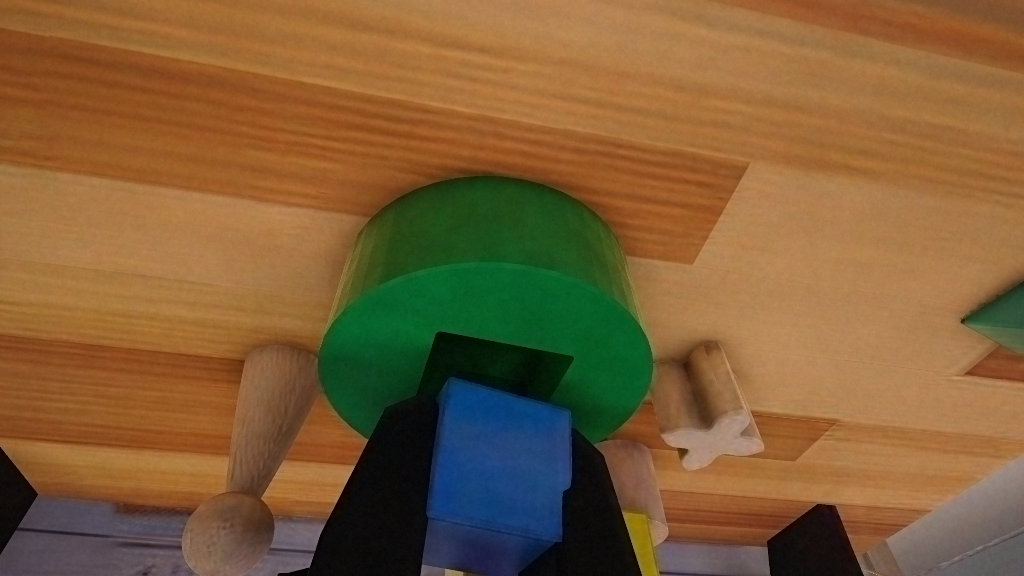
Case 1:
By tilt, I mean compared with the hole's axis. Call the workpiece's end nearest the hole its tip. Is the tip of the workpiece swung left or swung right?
It's swung right.

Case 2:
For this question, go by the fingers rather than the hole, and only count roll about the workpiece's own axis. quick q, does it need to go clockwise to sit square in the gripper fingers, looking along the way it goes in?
no

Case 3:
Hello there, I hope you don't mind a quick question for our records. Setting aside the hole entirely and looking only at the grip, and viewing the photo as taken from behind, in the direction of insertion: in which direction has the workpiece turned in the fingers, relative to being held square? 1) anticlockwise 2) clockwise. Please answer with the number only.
2

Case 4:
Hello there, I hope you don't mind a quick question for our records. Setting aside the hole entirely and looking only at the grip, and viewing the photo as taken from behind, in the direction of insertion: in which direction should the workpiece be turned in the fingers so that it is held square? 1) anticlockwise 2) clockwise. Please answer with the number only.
1

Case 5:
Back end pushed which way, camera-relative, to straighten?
Toward the camera.

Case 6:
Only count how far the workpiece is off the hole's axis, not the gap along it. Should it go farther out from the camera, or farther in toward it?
Farther in toward the camera, 4.8 mm.

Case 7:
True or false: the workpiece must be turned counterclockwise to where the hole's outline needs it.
True
